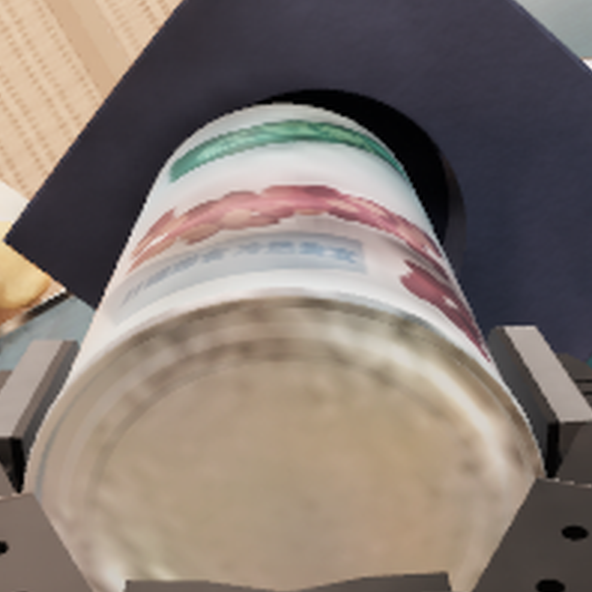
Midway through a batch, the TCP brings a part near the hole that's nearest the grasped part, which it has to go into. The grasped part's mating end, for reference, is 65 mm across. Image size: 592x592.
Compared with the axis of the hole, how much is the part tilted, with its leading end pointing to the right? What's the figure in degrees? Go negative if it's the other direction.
1
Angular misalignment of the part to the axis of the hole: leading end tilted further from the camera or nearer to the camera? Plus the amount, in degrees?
Nearer, 1°
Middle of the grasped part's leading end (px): [282, 242]
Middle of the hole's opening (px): [318, 238]
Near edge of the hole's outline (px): [301, 89]
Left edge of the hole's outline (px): [169, 255]
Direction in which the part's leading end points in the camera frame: [-0.02, -0.28, 0.96]
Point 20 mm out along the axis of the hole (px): [323, 267]
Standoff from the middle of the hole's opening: 0.9 mm
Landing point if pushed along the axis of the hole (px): [282, 241]
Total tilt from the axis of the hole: 1°
